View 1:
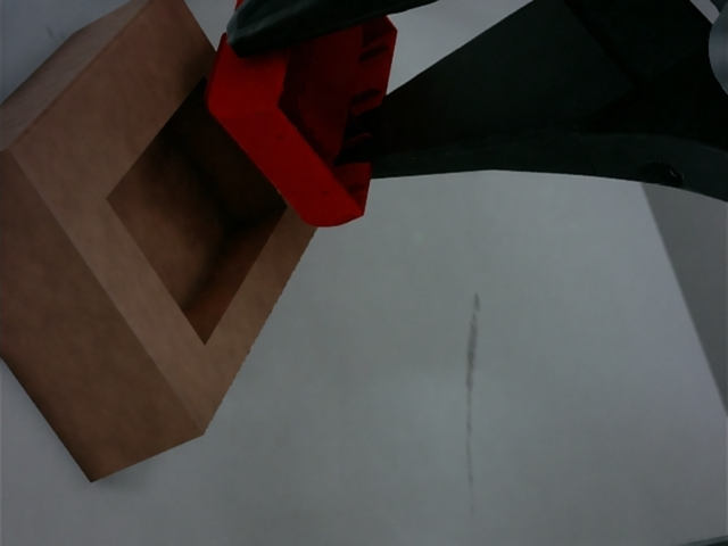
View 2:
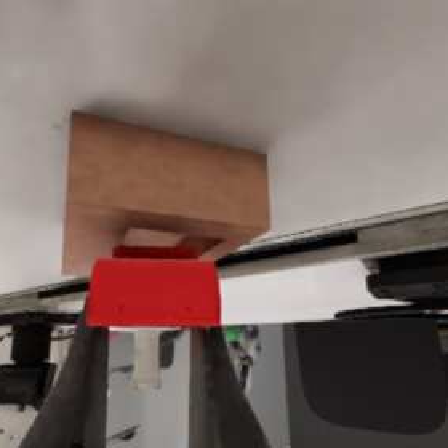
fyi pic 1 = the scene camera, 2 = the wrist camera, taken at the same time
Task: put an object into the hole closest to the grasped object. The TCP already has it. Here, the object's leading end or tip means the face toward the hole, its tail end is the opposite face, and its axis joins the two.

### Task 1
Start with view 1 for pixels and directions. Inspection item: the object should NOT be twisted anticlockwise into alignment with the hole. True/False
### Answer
True
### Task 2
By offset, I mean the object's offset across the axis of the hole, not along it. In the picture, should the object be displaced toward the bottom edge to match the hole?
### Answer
Yes
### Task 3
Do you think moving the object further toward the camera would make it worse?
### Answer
No
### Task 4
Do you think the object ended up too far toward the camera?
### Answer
No
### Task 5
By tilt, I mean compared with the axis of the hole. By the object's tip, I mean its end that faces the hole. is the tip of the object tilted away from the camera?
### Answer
yes
